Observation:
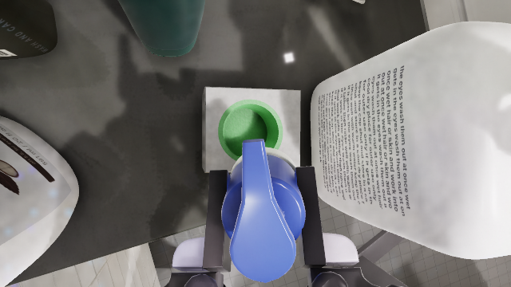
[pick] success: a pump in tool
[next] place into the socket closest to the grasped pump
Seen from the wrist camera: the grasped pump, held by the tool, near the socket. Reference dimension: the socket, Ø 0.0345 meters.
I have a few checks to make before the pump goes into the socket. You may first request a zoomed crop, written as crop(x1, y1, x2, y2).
crop(140, 47, 380, 287)
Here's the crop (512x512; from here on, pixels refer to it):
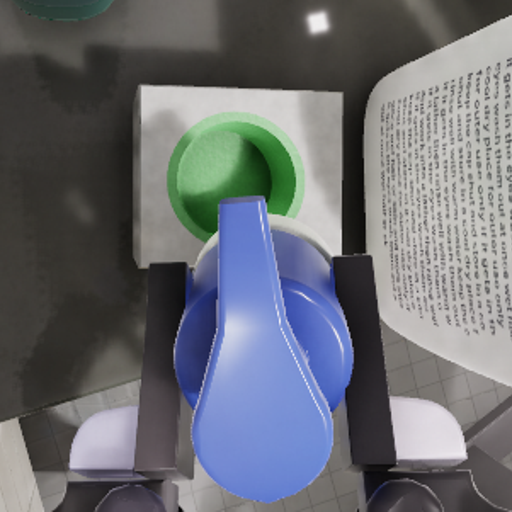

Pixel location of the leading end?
[266, 281]

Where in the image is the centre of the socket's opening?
[237, 181]

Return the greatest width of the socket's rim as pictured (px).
120 px

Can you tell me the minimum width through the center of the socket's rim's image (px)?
117 px

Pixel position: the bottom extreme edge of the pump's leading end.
[267, 348]

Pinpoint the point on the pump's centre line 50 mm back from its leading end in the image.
[265, 395]

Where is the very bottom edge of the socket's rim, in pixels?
[237, 241]

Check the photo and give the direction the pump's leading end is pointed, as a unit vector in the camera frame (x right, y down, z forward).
[0.03, -0.24, 0.97]

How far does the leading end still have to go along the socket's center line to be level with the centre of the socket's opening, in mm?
Unclear when looking along the axis: about 23 to 43 mm. A look from the side would settle it.

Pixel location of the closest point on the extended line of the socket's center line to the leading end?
[271, 178]

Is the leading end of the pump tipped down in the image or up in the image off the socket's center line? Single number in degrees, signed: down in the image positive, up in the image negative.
-12.7

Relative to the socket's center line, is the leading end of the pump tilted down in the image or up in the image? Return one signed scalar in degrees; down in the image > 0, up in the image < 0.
-12.7

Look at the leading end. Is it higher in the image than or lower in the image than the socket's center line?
lower
